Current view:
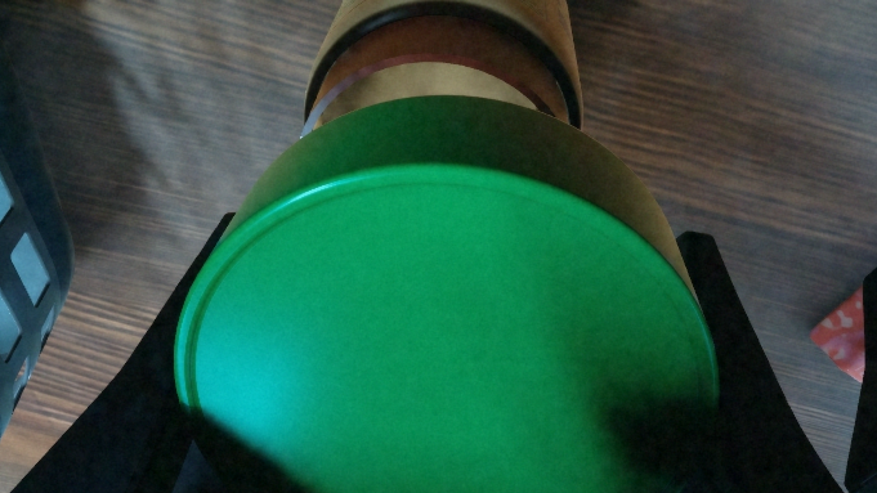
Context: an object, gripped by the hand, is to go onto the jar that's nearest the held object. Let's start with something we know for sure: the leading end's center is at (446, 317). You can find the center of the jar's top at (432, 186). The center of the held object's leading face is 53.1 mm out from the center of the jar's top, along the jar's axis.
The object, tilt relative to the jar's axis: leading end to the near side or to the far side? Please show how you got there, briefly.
Leading end at (446, 317)
20 mm back along its center line: (436, 411)
If it were straight, that would be at (436, 429)
The difference has a component of 16.4 px to the near side
At about 5.08 px/mm, that's 16.4 / 5.08 = 3.2 mm
Its back end leans asin(3.2 / 20) = 9° that way, so its leading end points to the far side
Final answer: Far side
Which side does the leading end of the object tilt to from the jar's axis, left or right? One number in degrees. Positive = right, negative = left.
1
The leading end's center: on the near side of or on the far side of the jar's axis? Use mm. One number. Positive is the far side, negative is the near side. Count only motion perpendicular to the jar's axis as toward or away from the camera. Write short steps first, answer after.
Leading end at (446, 317), jar at (432, 186)
Gap along the axis ≈ 53.1 mm
Pushed straight on, it lands at (462, 133)
Its miss has a component of 55.9 px to the near side
Scale that way ≈ 4.17 px/mm
Offset = 55.9 / 4.17 = 13.4 mm
Final answer: -13.4
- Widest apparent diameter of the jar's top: 279 px
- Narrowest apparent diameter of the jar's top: 235 px
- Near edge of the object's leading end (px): (476, 95)
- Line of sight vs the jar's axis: 34°
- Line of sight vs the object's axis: 35°
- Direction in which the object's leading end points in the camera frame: [0.11, -0.52, 0.85]
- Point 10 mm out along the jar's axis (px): (428, 213)
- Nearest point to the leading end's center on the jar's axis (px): (406, 374)
